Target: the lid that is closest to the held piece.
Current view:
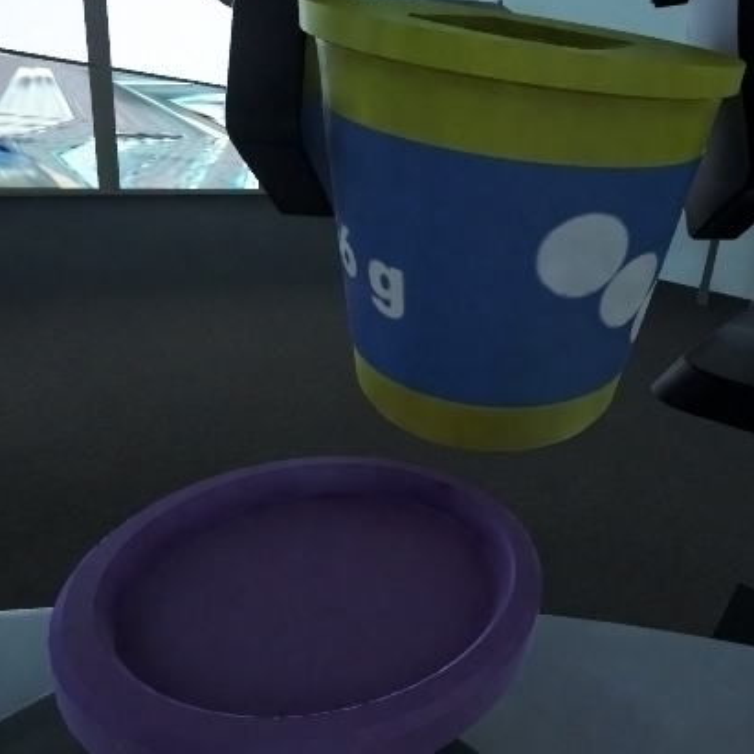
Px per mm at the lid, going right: 8.9
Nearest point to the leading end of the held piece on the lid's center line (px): (332, 435)
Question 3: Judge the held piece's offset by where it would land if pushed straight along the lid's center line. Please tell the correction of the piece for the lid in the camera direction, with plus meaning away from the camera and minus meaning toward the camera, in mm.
-23.3 mm
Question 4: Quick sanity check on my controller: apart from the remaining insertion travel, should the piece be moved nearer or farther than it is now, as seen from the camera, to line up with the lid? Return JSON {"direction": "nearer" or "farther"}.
{"direction": "nearer"}
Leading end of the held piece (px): (489, 373)
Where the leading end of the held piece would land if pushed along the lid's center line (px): (478, 465)
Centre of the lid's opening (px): (327, 554)
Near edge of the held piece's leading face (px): (496, 457)
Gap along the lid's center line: 15.6 mm
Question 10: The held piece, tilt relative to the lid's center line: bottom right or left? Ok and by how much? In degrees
Right, 1.9 degrees
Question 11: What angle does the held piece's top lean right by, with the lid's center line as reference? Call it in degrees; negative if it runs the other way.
-1.9
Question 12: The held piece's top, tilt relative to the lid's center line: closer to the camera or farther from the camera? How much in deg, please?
Closer, 12.3 degrees
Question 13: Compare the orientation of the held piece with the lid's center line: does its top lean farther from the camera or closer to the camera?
Closer
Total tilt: 12.5 degrees
